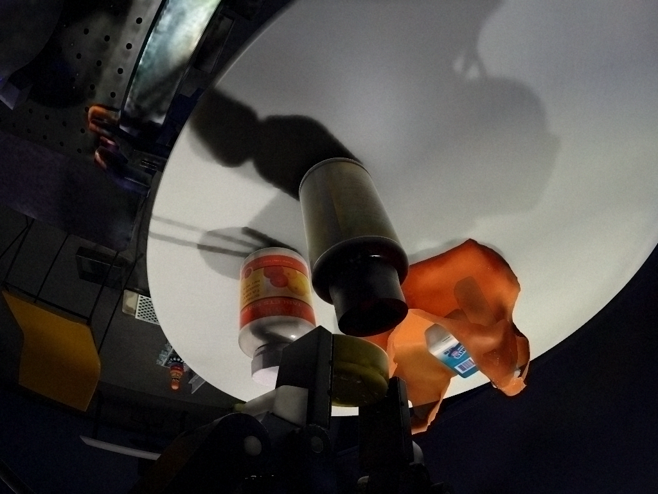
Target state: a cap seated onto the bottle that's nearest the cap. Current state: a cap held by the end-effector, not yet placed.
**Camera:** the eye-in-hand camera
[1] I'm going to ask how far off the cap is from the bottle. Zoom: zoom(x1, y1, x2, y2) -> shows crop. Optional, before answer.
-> zoom(230, 230, 460, 460)
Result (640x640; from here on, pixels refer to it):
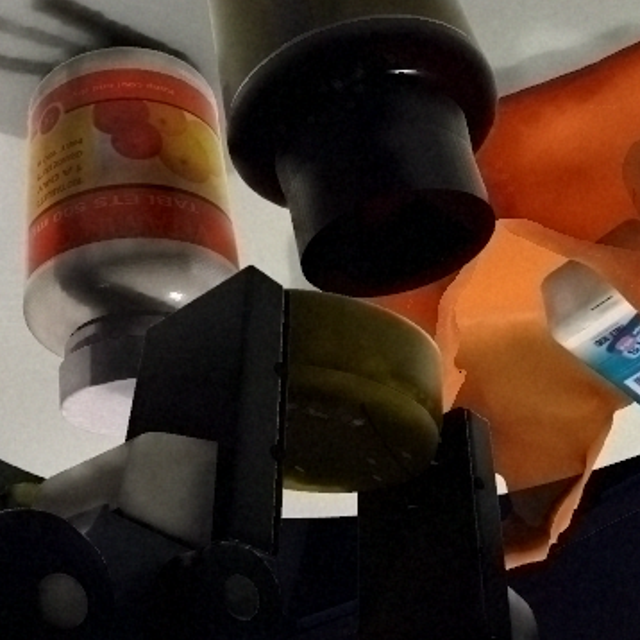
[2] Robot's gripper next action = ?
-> Swing the cap's back end 17 degrees to the right and 6 degrees further from the camera, pivoting on its leading end. Shift the cap 18 mm to the right and 4 mm further from the camera. Then slide it straight on.
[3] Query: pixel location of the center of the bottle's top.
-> (399, 248)
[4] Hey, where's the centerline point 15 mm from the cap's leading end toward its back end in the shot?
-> (294, 450)
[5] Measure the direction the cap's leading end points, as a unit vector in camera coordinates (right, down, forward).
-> [0.15, -0.67, 0.73]
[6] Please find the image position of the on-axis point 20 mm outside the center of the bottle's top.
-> (430, 357)
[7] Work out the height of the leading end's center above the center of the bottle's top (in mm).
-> 17 mm
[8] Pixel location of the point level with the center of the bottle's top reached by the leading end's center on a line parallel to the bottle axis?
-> (289, 263)
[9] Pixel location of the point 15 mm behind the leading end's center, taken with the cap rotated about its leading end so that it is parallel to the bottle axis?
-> (326, 451)
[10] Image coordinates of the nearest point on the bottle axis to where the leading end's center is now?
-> (425, 340)
